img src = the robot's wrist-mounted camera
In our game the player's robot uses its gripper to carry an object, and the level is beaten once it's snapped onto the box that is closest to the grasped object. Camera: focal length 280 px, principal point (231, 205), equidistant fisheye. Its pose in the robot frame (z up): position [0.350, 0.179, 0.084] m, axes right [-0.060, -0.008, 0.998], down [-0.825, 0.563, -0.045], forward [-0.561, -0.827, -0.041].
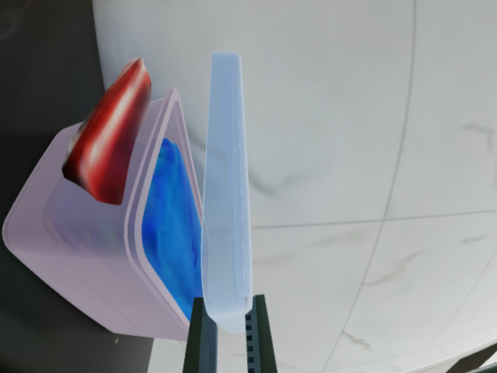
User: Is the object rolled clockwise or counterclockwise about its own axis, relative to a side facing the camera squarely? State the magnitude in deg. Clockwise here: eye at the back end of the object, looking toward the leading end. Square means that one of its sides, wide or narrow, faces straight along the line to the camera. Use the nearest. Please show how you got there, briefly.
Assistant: Across its leading end, its midline runs from (225, 149) to (226, 330)
Square to the camera, that would run from (223, 131) to (228, 324)
So it's rolled about 24° clockwise
Answer: 24° clockwise

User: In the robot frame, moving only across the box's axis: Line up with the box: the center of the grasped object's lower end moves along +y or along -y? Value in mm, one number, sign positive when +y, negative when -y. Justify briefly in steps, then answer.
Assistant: Move down in the image ≈ 9.3 mm, along [-0.76, 0.65, 0.00]
Move farther from the camera ≈ 11.6 mm, along [-0.65, -0.76, 0.00]
y: 9.3 × 0.65 + 11.6 × -0.76 = -2.8 mm
Answer: -2.8

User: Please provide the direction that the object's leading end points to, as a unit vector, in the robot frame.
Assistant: [0.01, -0.01, -1.00]

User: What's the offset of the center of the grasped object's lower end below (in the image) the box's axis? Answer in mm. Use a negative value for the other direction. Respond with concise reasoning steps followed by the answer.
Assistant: Leading end at (225, 228), box at (191, 242)
Gap along the axis ≈ 25.8 mm
Pushed straight on, it lands at (187, 229)
Its miss has a component of 13.5 px up in the image
Scale that way ≈ 1.44 px/mm
Offset = 13.5 / 1.44 = 9.4 mm
Answer: -9.4

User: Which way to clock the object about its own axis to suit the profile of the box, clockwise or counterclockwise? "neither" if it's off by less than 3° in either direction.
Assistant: Clockwise

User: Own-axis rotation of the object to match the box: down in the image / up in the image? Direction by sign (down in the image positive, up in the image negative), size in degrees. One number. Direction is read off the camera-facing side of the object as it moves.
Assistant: -12

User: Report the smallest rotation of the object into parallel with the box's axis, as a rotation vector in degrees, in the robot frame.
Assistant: [0, 0, 0]

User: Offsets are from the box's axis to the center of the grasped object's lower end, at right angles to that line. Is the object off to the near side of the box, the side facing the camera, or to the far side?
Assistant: near

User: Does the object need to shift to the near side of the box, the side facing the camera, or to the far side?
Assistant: far

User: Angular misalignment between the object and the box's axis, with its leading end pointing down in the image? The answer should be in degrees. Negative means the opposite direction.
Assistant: -1

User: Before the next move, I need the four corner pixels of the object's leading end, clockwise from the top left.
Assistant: (213, 37), (232, 207), (233, 335), (199, 312)

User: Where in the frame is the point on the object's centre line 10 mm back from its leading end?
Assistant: (240, 227)

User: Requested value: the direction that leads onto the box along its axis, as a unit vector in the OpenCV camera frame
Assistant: [-1.00, 0.05, 0.04]

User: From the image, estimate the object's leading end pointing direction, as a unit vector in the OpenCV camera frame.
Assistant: [-1.00, 0.03, 0.04]

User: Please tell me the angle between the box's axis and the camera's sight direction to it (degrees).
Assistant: 79

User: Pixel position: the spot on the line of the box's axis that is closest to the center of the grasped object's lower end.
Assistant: (227, 241)

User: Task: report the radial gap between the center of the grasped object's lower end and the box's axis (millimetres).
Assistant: 14.9
